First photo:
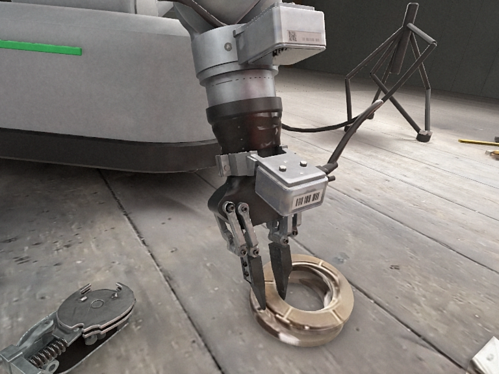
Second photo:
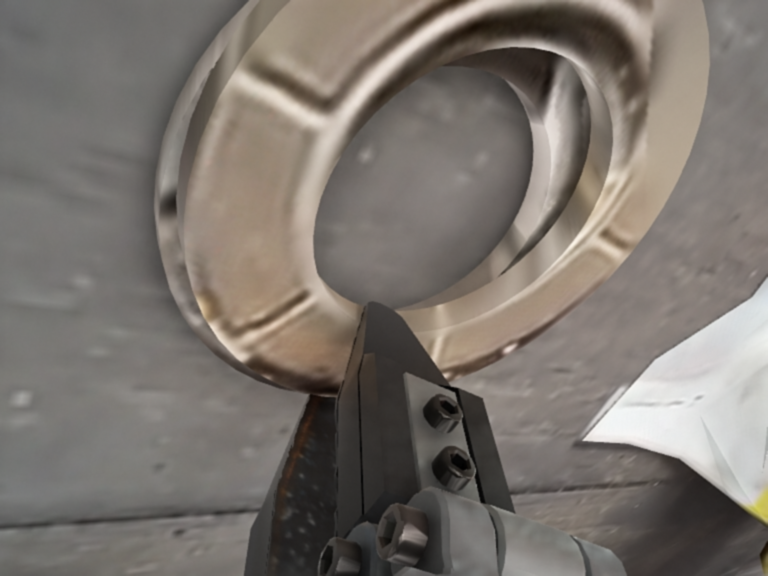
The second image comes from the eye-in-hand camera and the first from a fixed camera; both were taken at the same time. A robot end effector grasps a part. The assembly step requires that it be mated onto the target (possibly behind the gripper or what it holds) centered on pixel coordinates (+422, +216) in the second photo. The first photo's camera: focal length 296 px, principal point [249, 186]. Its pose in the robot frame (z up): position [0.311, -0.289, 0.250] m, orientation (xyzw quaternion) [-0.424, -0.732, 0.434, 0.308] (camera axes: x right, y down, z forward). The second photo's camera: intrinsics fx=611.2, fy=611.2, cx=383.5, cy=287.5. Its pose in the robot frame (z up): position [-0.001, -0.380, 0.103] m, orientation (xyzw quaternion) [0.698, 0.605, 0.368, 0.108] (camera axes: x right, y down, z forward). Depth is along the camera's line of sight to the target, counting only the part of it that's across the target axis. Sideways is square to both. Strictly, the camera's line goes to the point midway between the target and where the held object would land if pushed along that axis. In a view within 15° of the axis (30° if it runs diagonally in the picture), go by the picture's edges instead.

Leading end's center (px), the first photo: [303, 291]
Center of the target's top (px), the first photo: [296, 298]
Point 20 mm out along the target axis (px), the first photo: [299, 284]
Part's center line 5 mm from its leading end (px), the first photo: [303, 288]
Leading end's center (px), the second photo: [454, 192]
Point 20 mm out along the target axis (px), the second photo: [469, 272]
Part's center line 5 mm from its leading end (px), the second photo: [466, 207]
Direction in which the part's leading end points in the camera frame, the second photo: [-0.38, -0.64, 0.66]
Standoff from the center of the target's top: 5 mm
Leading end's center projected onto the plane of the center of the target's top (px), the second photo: [441, 179]
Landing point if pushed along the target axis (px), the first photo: [302, 295]
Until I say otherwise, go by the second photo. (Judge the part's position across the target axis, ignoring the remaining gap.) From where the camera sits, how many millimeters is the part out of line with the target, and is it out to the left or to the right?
8 mm, to the right
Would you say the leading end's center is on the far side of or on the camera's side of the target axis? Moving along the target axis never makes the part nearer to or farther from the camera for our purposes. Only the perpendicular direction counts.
Camera's side
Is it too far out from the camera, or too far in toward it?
Too far in toward the camera, 4 mm.
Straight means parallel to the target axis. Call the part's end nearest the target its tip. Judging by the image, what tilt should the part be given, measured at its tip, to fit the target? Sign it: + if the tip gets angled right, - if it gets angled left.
-2°
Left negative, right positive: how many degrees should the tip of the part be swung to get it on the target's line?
-2°
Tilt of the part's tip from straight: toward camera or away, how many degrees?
Toward, 3°
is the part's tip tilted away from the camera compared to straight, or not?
no
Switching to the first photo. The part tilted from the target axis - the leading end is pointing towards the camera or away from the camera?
Away
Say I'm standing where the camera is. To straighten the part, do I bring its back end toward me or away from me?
Away
